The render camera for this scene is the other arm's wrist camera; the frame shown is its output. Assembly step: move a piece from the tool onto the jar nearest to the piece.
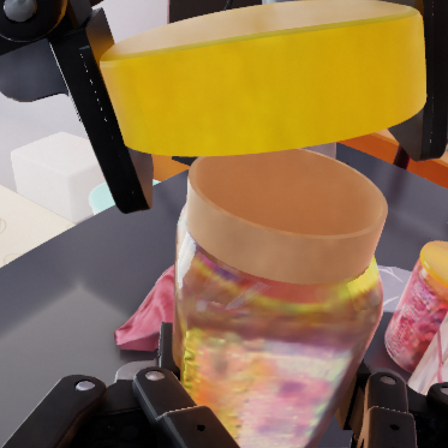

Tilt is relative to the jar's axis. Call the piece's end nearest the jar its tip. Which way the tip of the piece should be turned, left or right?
It should be turned to the left.
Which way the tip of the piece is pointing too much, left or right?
It points too much to the right.
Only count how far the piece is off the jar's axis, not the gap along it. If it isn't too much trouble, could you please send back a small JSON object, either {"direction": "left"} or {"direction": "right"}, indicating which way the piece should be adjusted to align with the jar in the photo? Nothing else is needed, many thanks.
{"direction": "right"}
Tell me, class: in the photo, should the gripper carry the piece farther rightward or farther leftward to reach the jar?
It should carry it farther rightward.
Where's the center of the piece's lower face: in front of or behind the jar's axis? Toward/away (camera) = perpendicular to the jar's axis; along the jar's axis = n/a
in front
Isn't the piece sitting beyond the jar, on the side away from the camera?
No
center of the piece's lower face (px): [268, 95]
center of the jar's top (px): [290, 181]
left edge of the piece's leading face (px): [127, 116]
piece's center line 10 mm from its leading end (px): [259, 45]
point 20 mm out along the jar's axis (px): [302, 110]
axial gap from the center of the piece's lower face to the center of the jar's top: 29 mm
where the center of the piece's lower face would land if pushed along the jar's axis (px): [251, 220]
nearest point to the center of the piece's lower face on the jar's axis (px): [307, 77]
